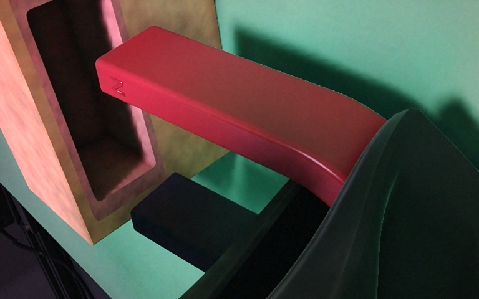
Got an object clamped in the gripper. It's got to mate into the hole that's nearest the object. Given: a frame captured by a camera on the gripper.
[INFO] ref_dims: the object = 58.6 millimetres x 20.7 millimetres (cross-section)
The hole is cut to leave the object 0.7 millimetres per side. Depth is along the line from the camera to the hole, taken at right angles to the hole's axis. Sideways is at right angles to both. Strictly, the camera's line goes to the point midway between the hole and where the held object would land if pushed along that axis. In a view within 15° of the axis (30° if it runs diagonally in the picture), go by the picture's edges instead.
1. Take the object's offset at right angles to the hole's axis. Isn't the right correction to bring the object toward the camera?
Yes

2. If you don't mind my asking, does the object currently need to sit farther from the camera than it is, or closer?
closer

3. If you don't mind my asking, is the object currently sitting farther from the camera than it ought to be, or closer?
farther

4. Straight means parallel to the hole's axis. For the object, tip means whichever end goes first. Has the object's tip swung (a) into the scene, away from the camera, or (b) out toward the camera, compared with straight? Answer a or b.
b

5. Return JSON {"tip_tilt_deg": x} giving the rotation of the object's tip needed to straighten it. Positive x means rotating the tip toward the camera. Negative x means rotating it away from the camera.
{"tip_tilt_deg": -12}

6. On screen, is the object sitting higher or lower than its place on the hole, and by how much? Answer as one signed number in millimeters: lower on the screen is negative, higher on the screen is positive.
-2.4 mm
